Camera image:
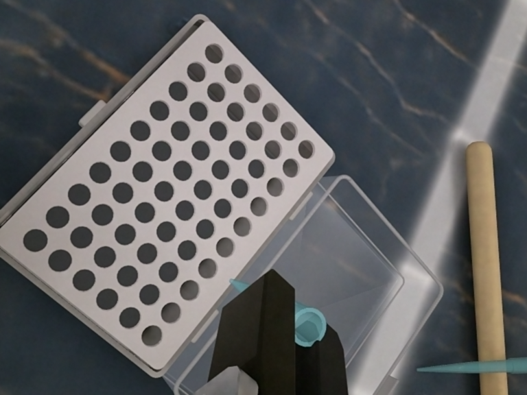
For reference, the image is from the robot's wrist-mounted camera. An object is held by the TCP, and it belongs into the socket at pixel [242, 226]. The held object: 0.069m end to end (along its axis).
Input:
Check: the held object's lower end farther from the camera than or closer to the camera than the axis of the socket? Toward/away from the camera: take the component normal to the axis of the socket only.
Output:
Closer

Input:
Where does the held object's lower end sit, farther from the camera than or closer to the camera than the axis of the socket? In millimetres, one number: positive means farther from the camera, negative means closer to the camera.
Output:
-6.3

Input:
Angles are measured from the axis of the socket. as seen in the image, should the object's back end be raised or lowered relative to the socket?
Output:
it should be raised.

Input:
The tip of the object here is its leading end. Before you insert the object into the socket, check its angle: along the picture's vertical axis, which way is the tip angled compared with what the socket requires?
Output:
Up

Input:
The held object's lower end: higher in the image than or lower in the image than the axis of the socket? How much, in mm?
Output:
20.4 mm lower

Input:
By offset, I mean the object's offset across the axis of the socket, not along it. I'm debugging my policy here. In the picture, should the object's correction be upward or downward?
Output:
Upward

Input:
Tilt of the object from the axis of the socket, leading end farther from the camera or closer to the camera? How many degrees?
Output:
3 degrees farther

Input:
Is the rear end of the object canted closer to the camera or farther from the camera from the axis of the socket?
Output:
Closer

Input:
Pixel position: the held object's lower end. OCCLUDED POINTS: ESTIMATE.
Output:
(231,280)

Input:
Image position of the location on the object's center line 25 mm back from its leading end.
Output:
(252,293)

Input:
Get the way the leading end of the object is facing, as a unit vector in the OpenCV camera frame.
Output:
[-0.32, -0.02, 0.95]

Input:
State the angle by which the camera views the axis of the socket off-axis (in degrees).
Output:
21

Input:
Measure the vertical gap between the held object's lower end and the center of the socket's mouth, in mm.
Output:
14.4

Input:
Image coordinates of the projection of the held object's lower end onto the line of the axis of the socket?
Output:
(256,227)

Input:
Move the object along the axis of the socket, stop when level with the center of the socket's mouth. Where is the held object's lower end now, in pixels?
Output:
(218,276)
